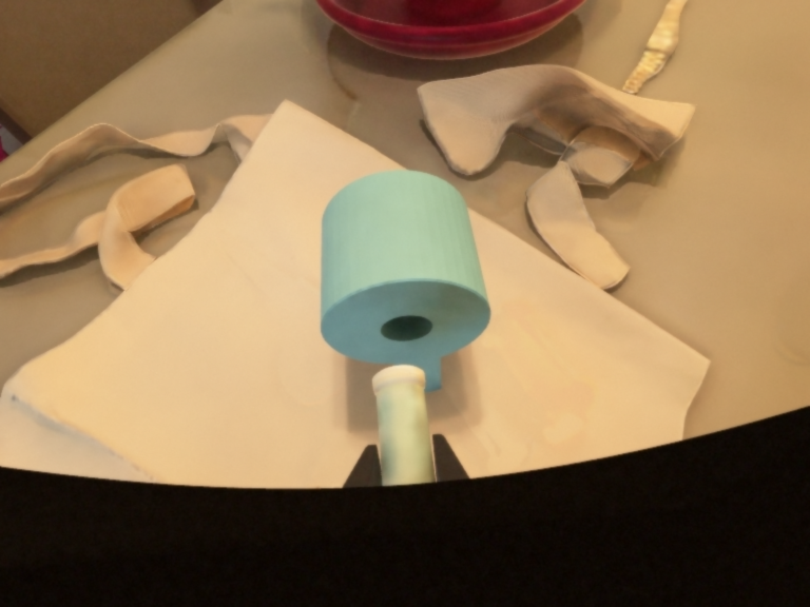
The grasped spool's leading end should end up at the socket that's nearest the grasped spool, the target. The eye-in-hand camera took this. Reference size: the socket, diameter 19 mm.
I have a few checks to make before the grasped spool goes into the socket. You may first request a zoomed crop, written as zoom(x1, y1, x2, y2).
zoom(300, 230, 570, 500)
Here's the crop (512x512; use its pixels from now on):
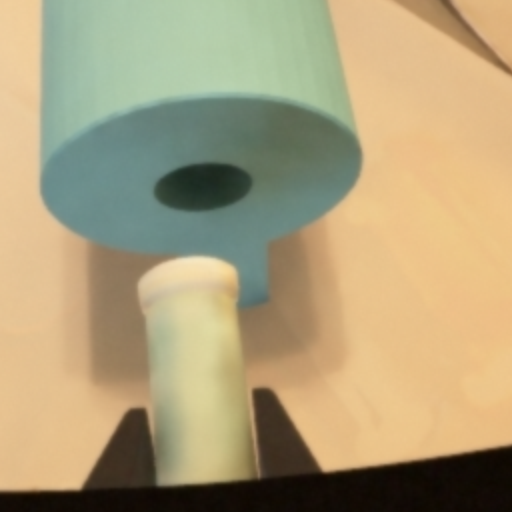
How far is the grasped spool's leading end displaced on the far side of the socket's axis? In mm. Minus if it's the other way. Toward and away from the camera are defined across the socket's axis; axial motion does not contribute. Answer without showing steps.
2.0
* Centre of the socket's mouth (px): (203, 188)
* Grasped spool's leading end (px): (187, 275)
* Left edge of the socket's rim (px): (153, 193)
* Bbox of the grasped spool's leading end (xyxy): [138, 254, 236, 295]
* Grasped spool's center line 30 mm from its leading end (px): (203, 445)
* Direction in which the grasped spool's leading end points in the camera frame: [-0.10, -0.84, 0.54]
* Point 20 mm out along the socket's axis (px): (213, 286)
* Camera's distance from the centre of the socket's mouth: 16.1 cm
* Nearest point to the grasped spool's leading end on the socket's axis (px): (211, 268)
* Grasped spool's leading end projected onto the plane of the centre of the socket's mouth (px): (179, 195)
